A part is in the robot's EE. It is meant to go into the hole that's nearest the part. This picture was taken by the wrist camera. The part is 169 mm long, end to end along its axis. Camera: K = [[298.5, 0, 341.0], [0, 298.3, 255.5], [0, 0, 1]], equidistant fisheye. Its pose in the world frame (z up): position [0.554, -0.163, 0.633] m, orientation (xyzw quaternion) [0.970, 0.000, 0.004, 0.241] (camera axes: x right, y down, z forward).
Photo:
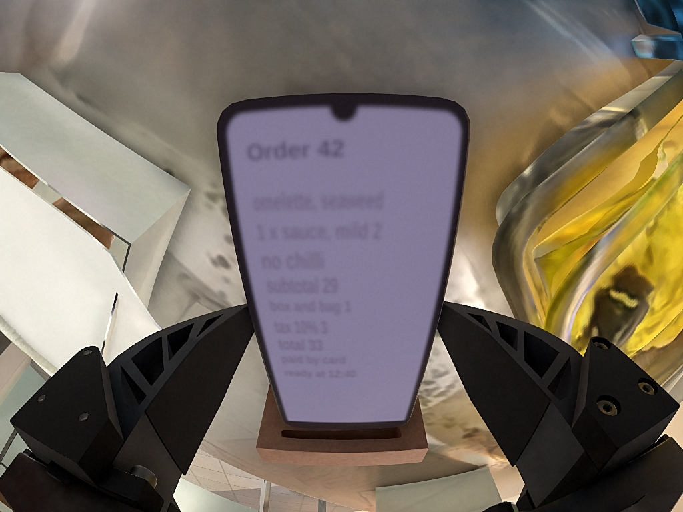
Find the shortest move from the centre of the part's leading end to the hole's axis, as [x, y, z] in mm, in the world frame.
[-3.0, 0.0, -0.5]
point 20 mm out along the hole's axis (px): (340, 418)
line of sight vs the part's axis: 27.4 degrees
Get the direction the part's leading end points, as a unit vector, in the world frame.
[0.02, -1.00, -0.04]
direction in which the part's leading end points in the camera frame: [0.01, 0.87, 0.50]
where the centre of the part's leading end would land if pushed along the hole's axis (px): (345, 434)
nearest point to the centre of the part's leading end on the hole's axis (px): (340, 425)
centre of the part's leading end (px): (345, 425)
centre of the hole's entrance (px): (341, 434)
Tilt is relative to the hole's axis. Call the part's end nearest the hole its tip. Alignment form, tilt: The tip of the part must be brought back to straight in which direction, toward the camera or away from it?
The tip must be brought back 2.1° toward the camera.
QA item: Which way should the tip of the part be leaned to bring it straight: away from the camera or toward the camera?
The tip should be leaned 2.1° toward the camera.
